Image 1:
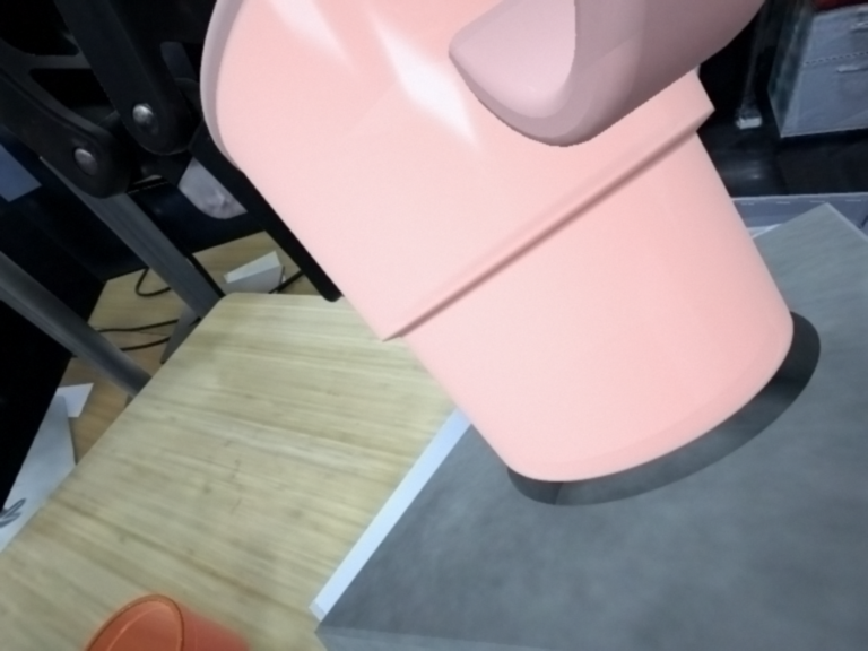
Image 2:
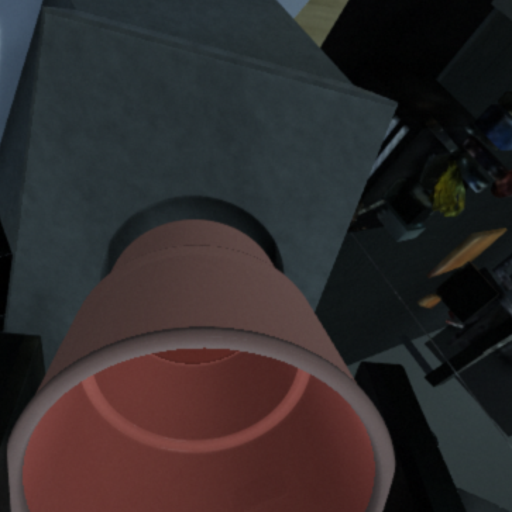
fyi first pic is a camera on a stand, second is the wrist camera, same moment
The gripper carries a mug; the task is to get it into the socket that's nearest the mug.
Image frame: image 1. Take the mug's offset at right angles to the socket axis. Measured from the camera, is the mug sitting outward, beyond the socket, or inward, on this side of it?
Inward
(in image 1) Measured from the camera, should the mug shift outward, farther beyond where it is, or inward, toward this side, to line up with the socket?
Outward
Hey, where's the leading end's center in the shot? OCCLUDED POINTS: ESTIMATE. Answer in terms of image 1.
[626, 386]
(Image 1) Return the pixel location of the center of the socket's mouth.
[632, 393]
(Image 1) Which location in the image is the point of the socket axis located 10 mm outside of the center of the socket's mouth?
[599, 346]
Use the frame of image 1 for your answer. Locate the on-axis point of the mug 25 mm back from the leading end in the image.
[540, 260]
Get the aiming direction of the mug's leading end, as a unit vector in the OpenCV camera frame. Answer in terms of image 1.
[0.58, 0.82, 0.05]
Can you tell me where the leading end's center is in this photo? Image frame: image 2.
[193, 296]
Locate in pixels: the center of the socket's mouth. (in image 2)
[192, 283]
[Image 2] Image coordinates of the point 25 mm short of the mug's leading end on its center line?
[195, 349]
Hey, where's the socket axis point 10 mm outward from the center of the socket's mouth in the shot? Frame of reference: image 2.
[192, 301]
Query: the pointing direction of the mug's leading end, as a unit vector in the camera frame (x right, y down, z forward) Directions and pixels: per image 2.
[-0.02, -0.41, 0.91]
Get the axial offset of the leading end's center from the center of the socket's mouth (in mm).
2.8 mm
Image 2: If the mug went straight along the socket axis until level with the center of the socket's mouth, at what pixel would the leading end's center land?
[193, 291]
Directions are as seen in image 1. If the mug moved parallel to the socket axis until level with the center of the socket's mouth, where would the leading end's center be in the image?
[635, 400]
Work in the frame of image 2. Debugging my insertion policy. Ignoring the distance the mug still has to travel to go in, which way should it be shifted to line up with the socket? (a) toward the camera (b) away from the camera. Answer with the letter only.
a
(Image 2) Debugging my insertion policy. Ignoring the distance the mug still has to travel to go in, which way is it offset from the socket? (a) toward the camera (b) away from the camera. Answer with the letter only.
b
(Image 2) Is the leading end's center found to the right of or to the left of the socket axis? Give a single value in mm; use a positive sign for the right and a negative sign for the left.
+0.3
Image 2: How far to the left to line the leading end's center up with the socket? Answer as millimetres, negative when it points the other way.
+0.3
